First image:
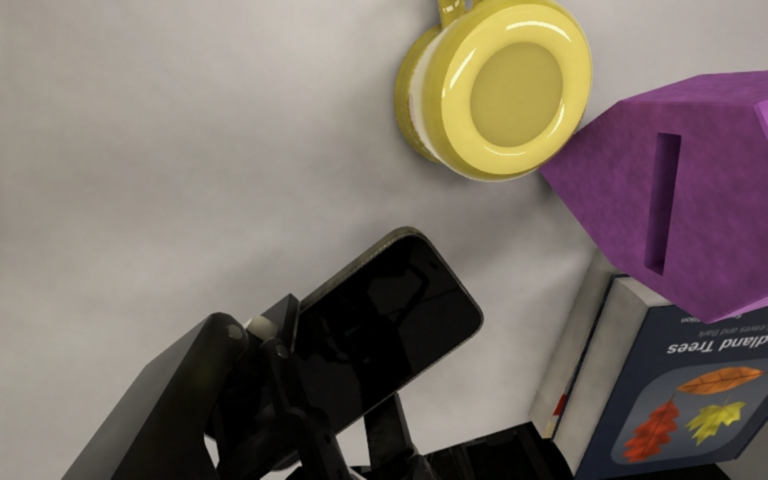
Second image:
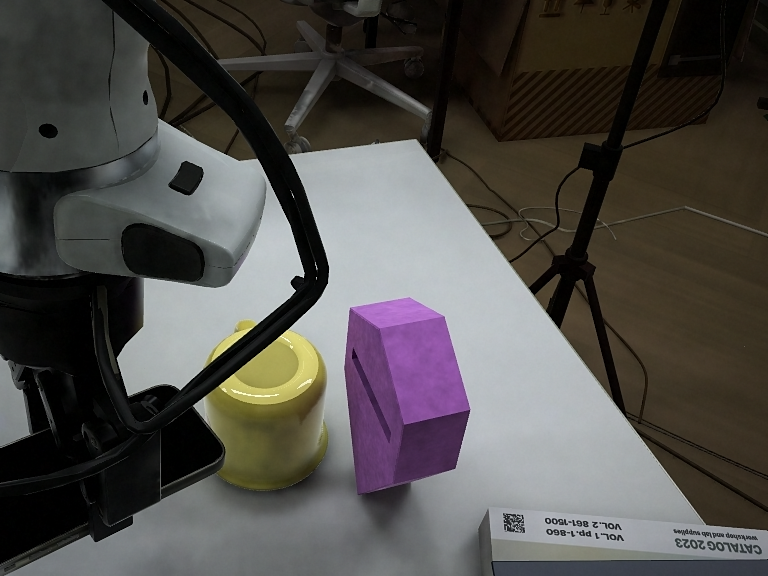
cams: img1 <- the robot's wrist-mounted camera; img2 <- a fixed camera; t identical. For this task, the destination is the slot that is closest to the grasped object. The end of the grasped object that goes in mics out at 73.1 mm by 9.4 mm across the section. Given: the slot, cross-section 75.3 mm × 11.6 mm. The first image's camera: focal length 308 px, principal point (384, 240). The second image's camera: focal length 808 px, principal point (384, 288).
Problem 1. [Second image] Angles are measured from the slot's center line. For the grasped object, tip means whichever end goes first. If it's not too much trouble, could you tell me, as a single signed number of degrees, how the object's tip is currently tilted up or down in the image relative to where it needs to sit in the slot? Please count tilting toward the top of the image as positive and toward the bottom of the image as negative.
+11.5°
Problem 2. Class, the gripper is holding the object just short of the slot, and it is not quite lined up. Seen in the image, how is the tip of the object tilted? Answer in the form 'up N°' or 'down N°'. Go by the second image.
up 11.5°
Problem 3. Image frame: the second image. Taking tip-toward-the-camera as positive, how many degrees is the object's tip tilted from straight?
-16.9 degrees
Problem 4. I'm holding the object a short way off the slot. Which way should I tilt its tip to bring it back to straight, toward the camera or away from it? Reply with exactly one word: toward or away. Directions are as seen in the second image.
toward
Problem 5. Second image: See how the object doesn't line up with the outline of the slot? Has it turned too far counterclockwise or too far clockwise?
counterclockwise
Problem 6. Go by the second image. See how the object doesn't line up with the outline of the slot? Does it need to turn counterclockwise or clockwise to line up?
clockwise
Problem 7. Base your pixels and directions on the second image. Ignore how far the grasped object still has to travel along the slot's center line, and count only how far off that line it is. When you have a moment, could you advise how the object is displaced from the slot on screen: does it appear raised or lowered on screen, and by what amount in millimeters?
Raised, 5 mm
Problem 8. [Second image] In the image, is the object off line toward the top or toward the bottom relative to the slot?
Toward the top
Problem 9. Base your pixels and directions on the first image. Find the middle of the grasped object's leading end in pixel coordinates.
(453, 273)
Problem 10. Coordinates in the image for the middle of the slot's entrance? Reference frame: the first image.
(660, 209)
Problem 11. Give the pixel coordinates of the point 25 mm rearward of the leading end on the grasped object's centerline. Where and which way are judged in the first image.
(413, 303)
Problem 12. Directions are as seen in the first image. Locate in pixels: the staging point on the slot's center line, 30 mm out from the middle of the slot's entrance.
(601, 227)
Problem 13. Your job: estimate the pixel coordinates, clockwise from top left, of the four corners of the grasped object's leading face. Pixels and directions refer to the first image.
(417, 225), (423, 231), (486, 316), (478, 306)
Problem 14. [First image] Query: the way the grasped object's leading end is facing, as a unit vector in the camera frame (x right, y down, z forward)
[0.79, -0.61, -0.08]
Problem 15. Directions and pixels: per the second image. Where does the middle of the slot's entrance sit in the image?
(370, 393)
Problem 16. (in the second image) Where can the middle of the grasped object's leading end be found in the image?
(201, 420)
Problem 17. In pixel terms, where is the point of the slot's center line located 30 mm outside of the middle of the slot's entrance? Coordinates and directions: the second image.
(325, 402)
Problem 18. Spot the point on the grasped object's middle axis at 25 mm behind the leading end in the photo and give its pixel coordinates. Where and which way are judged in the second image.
(163, 437)
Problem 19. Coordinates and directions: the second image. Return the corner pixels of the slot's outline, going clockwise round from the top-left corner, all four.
(352, 346), (391, 432), (389, 444), (351, 358)
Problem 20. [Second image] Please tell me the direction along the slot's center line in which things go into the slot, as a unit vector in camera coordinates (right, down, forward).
[0.94, -0.16, 0.31]
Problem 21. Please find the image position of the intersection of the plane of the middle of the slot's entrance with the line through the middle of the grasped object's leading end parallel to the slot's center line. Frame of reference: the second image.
(369, 385)
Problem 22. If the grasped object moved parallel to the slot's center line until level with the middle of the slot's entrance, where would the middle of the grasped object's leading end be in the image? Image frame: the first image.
(667, 206)
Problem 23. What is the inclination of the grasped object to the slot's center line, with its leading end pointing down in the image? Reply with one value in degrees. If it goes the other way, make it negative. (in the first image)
-19.2
